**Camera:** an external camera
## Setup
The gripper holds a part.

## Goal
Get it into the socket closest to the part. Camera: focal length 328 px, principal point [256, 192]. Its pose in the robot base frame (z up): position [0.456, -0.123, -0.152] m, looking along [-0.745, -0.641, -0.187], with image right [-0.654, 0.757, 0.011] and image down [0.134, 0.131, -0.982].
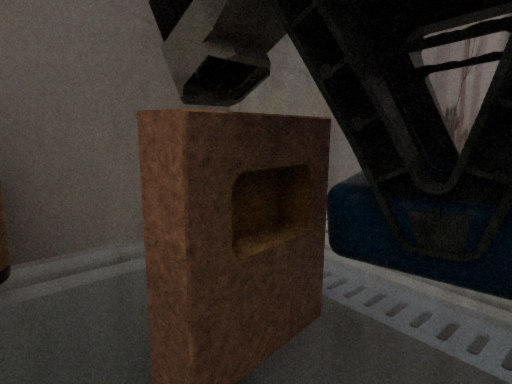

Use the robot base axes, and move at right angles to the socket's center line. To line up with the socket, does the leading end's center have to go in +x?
yes

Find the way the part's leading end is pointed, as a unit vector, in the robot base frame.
[-0.02, -1.00, -0.03]

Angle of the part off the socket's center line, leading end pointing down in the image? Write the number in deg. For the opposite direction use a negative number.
1

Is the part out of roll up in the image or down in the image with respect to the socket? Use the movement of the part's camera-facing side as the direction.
down

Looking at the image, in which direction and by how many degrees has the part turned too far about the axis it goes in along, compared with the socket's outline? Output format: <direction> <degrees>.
counterclockwise 9

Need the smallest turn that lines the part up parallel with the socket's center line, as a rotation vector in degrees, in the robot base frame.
[-1, 0, 0]

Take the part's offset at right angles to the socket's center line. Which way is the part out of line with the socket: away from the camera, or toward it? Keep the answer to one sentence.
It is out of line away from the camera.

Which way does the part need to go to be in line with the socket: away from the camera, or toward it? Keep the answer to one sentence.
It needs to go toward the camera.

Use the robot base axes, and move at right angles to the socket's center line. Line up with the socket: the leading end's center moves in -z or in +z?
-z

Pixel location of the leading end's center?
[350, 203]

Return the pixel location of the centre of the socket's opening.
[276, 207]

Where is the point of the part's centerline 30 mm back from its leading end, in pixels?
[458, 218]

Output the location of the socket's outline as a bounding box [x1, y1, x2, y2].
[231, 162, 312, 263]

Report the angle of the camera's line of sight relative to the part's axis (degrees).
65 deg

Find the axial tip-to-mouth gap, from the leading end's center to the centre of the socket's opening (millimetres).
15.6 mm

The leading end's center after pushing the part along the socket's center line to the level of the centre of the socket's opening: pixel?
[308, 196]
